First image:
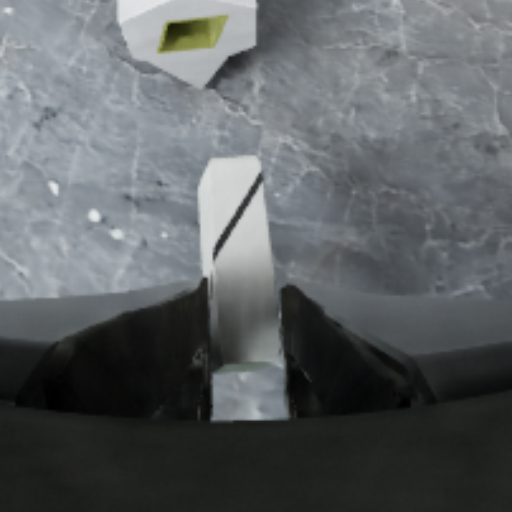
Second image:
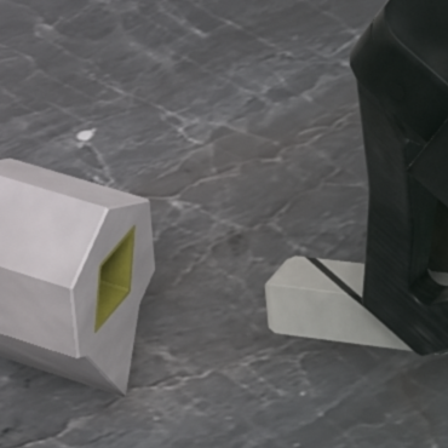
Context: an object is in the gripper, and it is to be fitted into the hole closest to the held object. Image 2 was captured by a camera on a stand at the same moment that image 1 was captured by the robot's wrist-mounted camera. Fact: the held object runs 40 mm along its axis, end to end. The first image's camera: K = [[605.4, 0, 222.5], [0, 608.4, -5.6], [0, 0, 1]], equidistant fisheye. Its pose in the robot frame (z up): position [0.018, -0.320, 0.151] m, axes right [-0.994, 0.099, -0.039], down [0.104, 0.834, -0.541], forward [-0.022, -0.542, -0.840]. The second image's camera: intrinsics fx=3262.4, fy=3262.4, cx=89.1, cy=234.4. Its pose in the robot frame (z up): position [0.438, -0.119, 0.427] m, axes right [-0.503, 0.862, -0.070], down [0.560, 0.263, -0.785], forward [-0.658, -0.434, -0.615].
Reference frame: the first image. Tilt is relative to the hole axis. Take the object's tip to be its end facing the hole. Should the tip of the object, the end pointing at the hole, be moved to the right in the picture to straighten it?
No
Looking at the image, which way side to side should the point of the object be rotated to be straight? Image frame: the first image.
Left
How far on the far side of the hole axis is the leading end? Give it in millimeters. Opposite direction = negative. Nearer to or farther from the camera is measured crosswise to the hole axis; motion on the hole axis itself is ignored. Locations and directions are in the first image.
-4
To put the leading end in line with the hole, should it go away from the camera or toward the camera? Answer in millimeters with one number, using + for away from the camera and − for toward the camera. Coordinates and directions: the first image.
4
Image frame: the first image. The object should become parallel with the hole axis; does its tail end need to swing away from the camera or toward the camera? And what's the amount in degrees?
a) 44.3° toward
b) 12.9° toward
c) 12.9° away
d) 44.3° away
c
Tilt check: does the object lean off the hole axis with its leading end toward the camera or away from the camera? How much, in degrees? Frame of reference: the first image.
away, 12.9°
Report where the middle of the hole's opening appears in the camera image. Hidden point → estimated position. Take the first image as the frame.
(191, 35)
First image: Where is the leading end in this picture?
(227, 167)
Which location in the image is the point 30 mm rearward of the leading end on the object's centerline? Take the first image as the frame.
(240, 313)
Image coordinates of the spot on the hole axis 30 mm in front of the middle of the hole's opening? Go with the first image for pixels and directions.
(202, 162)
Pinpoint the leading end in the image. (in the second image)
(277, 293)
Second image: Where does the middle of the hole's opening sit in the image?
(114, 278)
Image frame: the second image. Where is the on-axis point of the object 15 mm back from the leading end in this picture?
(344, 301)
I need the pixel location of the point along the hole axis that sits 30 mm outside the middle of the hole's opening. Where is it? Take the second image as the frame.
(251, 321)
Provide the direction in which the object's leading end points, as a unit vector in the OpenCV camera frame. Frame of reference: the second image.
[-0.81, -0.09, 0.58]
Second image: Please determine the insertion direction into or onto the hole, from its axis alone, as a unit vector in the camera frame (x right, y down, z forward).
[-0.86, -0.26, 0.43]
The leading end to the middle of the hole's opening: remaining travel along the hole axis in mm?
33 mm
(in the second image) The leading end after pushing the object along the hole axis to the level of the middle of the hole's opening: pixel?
(126, 247)
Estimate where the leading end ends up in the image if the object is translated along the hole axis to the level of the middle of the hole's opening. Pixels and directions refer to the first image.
(212, 23)
